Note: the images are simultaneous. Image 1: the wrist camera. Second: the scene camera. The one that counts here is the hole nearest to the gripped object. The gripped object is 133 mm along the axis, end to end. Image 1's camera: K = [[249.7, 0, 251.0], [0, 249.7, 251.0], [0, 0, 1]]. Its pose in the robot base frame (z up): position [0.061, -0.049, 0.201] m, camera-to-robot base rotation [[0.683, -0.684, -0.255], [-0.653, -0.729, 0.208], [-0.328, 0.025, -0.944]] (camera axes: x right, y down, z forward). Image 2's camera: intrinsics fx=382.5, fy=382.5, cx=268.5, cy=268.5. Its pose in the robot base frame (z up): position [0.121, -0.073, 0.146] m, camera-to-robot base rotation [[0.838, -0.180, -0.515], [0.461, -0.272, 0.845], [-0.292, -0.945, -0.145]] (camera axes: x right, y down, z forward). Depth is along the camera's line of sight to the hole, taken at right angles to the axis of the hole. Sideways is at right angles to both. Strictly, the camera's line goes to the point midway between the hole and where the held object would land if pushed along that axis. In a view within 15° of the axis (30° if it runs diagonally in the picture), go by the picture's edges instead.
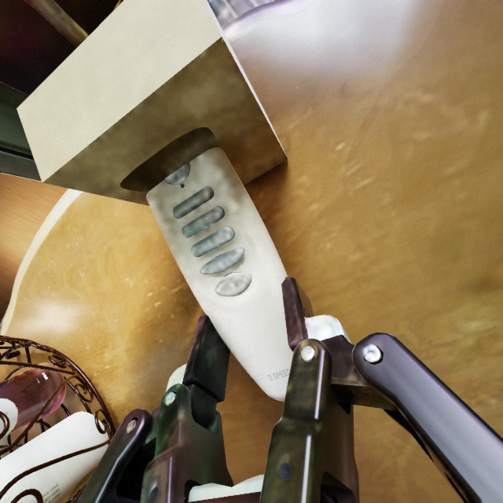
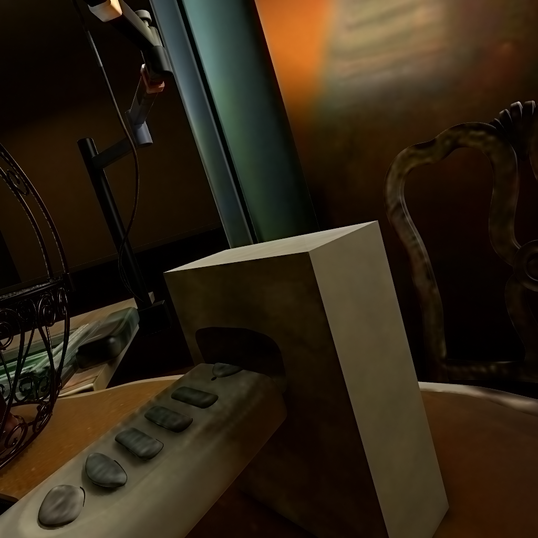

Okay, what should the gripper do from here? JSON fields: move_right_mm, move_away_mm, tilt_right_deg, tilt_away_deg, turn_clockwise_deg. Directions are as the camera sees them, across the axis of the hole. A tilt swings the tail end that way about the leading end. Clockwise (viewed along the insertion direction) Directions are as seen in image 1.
{"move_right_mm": -4.8, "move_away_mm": -9.1, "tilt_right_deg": -5, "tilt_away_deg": -7, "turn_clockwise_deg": 0}
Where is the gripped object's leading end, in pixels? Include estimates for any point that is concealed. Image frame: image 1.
(185,173)
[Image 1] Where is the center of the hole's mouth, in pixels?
(171,164)
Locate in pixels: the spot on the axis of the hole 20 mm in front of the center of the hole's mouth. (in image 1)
(186,200)
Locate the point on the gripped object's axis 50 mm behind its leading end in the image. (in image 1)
(229,257)
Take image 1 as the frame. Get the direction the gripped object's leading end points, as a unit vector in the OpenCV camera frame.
[-0.46, -0.89, -0.02]
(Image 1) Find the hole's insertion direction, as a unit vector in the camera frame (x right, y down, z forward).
[-0.40, -0.91, 0.12]
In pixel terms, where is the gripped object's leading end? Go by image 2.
(241,386)
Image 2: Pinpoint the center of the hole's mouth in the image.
(237,359)
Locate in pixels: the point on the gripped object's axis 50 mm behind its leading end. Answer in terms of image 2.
(123,497)
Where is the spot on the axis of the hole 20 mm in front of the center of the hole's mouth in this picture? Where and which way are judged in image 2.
(192,386)
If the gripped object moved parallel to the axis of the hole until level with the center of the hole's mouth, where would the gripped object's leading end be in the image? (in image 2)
(245,384)
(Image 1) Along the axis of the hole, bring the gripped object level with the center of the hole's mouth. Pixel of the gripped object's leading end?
(183,170)
